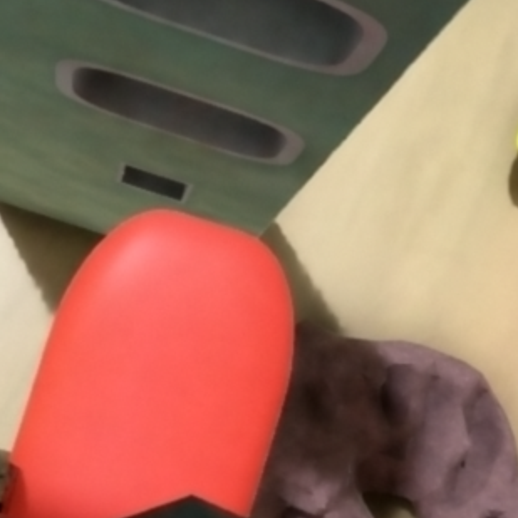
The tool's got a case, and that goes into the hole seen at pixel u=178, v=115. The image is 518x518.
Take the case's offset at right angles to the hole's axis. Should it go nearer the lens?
No
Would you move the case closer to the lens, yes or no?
No
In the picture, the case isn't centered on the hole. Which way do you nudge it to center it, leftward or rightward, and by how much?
Leftward, 10 mm
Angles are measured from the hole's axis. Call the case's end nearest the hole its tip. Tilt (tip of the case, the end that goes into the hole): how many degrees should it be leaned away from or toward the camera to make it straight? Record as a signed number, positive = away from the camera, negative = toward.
13°
